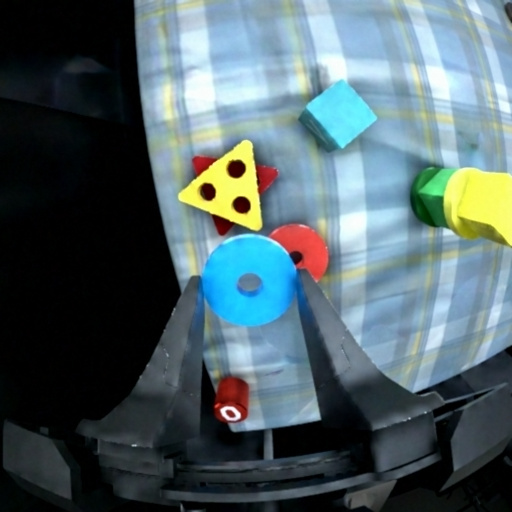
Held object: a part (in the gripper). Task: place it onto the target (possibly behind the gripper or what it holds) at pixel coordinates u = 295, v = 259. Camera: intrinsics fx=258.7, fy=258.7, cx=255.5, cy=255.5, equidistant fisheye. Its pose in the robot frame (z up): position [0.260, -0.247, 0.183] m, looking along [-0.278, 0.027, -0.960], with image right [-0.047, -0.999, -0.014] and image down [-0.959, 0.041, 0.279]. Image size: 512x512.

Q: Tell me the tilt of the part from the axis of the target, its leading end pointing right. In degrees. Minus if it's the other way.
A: -3
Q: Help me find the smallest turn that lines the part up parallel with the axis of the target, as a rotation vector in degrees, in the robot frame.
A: [-4, 0, 0]
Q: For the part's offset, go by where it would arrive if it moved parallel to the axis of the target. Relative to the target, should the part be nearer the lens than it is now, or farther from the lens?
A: Farther
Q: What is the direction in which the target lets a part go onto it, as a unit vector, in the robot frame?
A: [0.00, 0.00, -1.00]
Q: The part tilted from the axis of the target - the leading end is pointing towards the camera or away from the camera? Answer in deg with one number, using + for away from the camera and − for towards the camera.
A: -1
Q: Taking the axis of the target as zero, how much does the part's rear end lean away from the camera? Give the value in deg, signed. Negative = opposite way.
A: 1
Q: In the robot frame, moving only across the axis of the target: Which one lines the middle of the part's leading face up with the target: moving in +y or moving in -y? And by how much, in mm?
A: -y, 27.6 mm
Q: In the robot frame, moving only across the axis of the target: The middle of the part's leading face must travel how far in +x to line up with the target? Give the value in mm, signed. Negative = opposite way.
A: -4.6
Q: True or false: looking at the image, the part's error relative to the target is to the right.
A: False
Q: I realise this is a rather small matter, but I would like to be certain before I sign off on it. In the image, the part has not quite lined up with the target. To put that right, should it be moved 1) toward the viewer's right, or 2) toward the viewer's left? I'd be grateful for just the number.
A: 1
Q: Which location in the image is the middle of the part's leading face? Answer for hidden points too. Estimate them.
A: (249, 279)
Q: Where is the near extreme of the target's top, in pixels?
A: (289, 226)
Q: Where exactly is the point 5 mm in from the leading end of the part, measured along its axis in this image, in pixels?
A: (249, 283)
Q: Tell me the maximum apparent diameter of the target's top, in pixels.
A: 68 px
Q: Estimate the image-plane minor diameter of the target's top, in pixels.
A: 64 px
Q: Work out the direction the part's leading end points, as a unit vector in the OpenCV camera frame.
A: [-0.05, -0.28, 0.96]
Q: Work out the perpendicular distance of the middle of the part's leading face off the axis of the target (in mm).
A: 27.9 mm
